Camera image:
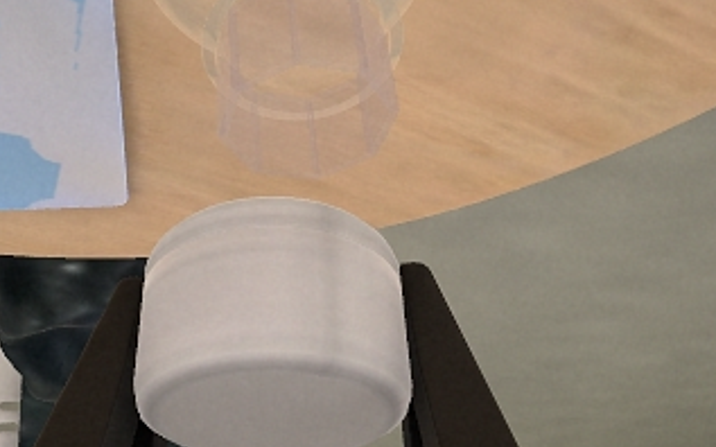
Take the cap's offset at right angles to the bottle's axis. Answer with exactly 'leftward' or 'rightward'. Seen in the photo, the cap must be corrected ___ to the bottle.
rightward

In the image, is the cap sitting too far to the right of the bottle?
No

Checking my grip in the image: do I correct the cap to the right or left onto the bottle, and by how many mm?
Right, 7 mm

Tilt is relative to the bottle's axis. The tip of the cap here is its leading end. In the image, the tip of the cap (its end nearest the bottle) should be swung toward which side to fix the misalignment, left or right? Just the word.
left

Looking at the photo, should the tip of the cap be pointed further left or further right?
It should be pointed further left.

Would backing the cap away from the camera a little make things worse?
No

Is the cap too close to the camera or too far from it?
Too close
